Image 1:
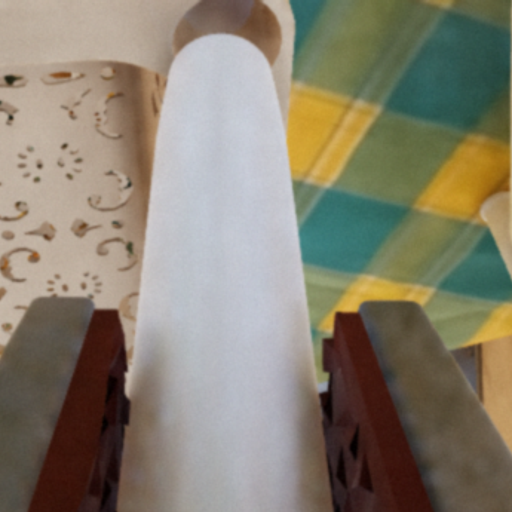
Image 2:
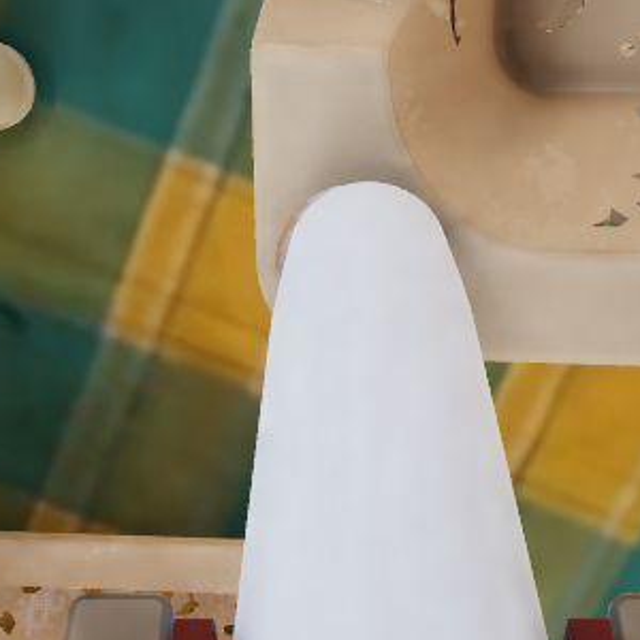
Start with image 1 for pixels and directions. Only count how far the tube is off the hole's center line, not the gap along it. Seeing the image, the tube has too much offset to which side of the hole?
The left
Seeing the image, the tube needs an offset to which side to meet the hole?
The right
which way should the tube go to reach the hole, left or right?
right
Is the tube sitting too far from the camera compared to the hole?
Yes
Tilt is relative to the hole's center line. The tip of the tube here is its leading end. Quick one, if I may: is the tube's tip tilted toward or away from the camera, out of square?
Away
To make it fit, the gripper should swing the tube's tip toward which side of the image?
Left
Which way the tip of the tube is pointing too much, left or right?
It points too much to the right.
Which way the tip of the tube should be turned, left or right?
It should be turned to the left.
